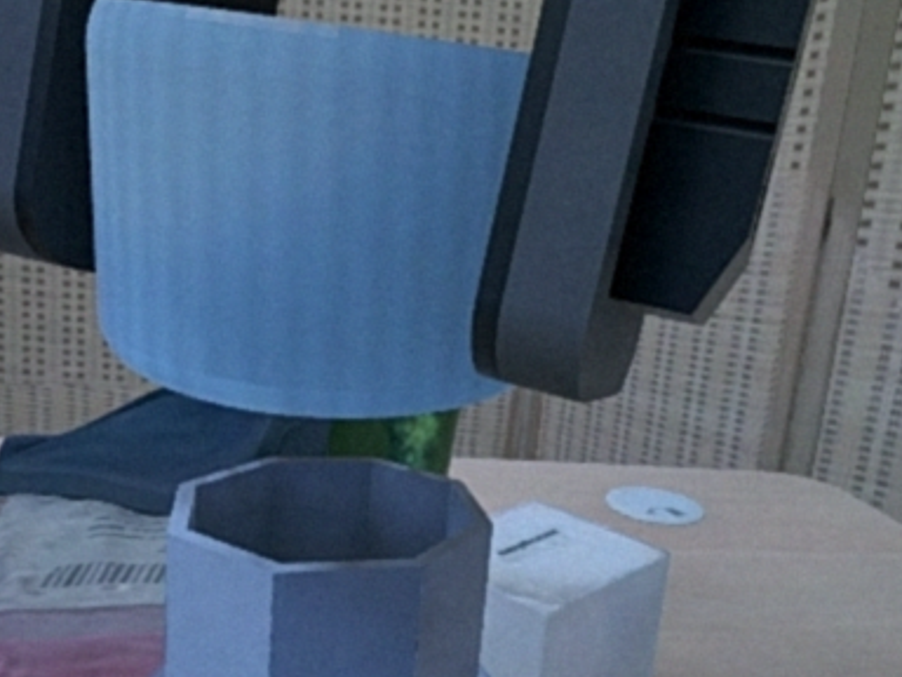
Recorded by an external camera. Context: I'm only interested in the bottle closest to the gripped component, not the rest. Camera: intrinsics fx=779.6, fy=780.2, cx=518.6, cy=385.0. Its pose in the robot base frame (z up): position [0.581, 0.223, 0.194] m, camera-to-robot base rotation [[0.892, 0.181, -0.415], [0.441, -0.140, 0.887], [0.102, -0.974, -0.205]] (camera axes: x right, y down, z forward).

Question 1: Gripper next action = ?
Swing the gripped component's top 10° away from the viewer, pivoting on its lower end. Shift the gripped component 3.6 mm away from the viewer. Then guide it straight on.

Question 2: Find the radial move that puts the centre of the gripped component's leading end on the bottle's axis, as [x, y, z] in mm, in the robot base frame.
[-1.8, 3.1, 0.0]

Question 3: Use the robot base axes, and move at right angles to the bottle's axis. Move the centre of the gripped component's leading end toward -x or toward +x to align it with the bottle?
-x

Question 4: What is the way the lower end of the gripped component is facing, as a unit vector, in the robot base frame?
[-0.10, 0.15, -0.98]

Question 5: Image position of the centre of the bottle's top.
[334, 503]

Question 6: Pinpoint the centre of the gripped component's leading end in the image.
[338, 330]

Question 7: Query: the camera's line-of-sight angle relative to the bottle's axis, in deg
69

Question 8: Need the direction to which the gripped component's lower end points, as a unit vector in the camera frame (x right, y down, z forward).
[-0.12, 0.92, 0.38]

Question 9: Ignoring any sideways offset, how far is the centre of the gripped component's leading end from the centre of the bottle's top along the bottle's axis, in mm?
16.2 mm

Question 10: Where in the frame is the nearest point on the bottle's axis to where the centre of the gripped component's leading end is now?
[344, 324]

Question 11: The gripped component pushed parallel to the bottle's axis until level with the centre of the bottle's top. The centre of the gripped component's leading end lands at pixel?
[327, 519]
